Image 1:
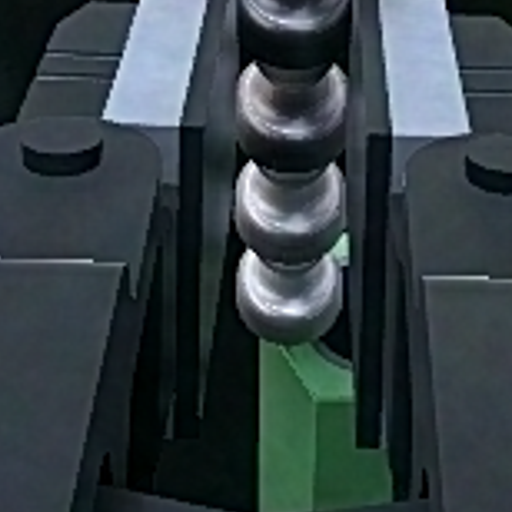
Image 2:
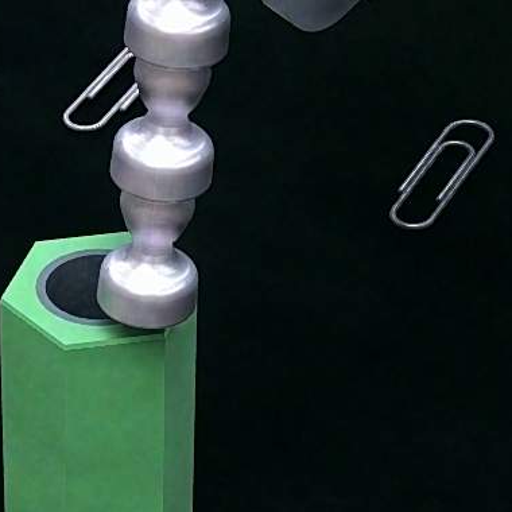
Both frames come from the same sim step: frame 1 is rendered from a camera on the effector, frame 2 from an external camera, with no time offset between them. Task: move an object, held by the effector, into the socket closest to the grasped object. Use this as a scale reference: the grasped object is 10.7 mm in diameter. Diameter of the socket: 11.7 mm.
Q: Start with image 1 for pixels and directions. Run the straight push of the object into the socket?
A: Not yet. Tilt the object's rear end 7 degrees to the far side, pivoting on its bottom. Move the object 8.0 mm right. Then guide it straight in.
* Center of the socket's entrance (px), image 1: (367,312)
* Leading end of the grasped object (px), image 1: (289,297)
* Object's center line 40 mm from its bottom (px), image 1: (293,69)
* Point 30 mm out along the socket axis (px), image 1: (379,120)
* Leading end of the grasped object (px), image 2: (146,302)
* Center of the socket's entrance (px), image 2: (98,286)
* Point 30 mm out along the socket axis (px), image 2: (98,57)
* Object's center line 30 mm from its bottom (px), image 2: (173,59)
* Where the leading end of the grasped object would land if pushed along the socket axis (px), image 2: (145,321)
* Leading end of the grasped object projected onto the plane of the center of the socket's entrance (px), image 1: (289,312)
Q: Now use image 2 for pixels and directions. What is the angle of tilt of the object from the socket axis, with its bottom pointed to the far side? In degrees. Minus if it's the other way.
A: -4
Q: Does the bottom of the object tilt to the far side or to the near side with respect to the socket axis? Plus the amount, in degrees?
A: Near side, 4 degrees
